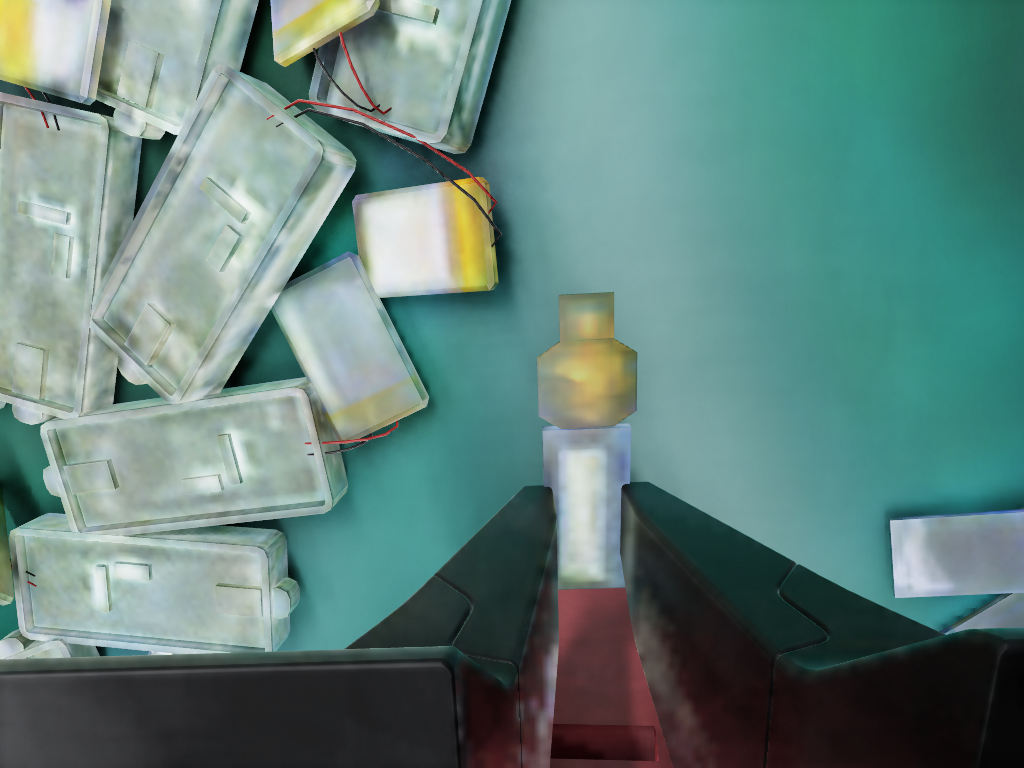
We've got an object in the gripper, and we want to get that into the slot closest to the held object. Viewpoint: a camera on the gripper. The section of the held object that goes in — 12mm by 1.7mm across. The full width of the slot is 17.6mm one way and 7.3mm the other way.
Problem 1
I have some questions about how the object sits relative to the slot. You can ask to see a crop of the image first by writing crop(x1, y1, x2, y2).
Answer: crop(330, 218, 880, 768)
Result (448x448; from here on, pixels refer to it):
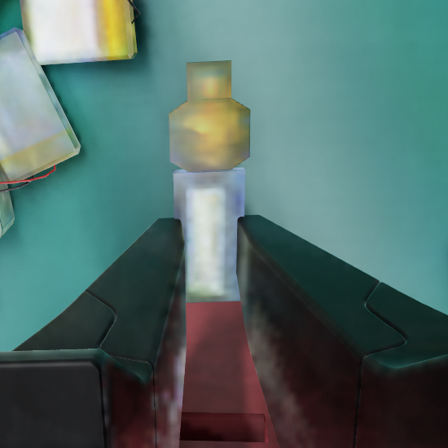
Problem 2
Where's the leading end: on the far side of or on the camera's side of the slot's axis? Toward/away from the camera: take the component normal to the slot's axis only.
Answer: far side
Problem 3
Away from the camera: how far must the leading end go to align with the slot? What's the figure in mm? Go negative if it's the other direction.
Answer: -12.2
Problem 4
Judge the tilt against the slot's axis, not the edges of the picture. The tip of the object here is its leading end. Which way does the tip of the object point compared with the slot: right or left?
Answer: Left
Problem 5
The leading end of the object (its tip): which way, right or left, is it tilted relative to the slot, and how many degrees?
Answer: Left, 2°
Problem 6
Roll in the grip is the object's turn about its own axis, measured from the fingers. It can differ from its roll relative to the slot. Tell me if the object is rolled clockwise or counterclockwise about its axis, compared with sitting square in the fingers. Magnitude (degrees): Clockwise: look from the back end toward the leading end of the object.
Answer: 0°
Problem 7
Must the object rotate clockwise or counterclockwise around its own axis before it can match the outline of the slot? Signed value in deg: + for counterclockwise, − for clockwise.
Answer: -7
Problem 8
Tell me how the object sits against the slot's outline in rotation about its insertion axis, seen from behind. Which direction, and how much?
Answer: Counterclockwise, 7 degrees
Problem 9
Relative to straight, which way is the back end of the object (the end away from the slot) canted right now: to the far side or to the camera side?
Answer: Camera side
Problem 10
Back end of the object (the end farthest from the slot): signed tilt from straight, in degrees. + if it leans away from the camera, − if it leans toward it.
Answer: -10°
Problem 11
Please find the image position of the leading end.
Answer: (208, 300)
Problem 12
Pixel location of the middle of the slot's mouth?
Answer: (212, 426)
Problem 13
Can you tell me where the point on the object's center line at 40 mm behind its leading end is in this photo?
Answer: (207, 86)
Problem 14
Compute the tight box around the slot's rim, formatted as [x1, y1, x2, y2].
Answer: [157, 411, 268, 442]
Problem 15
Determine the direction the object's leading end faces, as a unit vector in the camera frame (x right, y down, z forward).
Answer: [0.04, 0.94, 0.35]
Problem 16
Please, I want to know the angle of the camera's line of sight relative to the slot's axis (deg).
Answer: 54°
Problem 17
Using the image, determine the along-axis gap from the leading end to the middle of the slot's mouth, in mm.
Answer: 16.6 mm
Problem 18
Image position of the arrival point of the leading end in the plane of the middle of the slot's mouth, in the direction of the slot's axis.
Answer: (212, 384)
